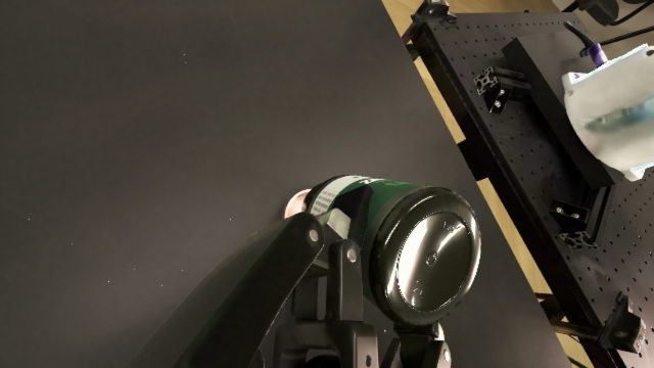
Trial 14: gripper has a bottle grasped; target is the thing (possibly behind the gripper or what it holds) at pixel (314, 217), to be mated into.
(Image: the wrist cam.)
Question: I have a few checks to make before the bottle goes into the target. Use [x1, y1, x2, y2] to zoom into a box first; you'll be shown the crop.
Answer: [210, 30, 460, 280]
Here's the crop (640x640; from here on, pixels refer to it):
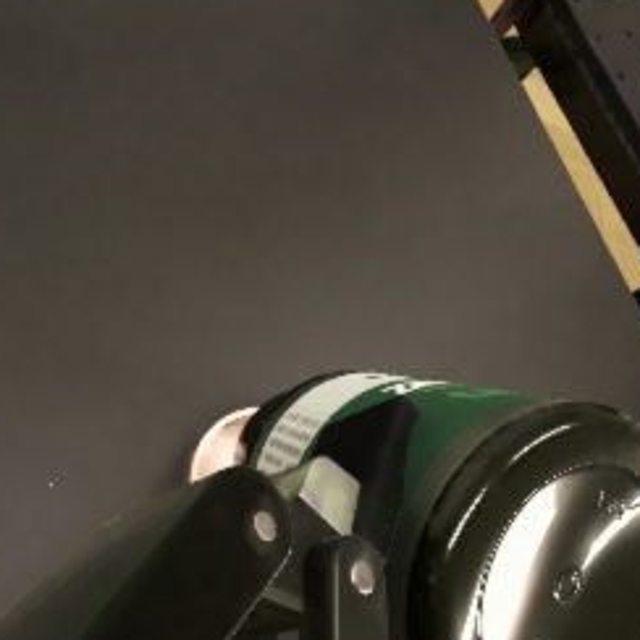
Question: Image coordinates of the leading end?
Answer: (302, 460)
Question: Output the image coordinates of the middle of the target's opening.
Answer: (267, 480)
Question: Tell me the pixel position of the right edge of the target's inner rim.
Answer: (333, 485)
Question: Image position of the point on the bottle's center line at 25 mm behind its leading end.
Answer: (337, 477)
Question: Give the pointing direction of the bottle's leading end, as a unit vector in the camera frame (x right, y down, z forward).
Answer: [-0.42, -0.10, 0.90]
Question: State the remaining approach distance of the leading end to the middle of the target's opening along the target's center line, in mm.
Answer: Can't tell exactly from this far: probably 1 to 24 mm. A closer look would help.
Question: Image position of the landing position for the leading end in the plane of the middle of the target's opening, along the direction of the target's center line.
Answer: (287, 470)
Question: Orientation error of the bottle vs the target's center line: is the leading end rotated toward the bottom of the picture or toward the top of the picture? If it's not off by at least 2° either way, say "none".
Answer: up
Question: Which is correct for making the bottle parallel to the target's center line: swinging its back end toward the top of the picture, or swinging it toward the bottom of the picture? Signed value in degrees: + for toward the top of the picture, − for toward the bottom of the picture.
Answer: 24
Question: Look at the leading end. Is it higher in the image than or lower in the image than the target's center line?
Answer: higher
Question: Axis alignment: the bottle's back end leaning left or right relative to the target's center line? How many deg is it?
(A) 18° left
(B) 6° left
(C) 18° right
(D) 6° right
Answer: D
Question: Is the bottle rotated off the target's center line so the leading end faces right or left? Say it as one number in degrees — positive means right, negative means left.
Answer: -6
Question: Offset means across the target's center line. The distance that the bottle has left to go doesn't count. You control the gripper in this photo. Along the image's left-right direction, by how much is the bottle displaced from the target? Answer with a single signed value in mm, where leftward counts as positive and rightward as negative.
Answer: -7 mm
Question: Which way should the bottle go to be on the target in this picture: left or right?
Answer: left
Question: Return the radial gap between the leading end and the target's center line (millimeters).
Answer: 8
